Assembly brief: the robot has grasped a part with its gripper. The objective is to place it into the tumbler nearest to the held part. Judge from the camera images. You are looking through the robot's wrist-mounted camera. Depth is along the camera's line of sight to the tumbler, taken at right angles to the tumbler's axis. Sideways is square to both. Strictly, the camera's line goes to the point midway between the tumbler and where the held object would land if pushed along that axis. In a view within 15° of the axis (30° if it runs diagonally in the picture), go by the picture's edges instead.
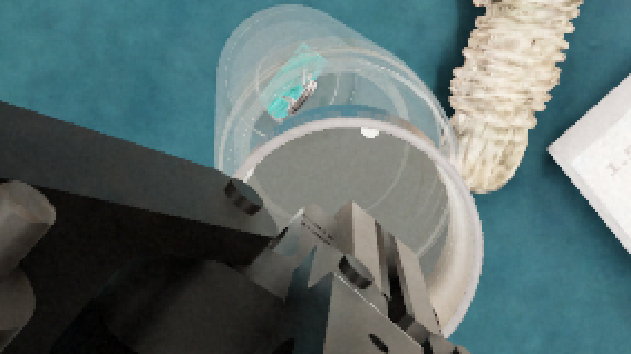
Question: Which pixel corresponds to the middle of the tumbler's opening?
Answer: (345, 176)

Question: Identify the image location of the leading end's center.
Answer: (345, 216)

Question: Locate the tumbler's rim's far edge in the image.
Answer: (390, 267)

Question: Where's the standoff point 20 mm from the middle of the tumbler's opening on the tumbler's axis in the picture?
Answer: (356, 198)

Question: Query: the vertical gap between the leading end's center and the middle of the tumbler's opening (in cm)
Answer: 4.22 cm

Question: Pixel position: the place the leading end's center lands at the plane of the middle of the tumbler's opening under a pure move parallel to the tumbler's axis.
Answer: (322, 167)

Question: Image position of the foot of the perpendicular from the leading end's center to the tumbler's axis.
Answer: (372, 227)

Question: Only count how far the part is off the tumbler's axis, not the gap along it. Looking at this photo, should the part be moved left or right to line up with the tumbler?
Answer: It should be moved right.

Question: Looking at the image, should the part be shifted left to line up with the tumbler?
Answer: No

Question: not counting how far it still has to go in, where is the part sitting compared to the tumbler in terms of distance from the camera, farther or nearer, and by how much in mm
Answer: nearer, 5.0 mm

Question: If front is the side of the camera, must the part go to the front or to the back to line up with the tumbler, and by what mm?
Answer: To the back, 5.0 mm.

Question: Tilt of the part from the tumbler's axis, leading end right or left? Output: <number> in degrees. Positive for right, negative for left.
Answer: 7
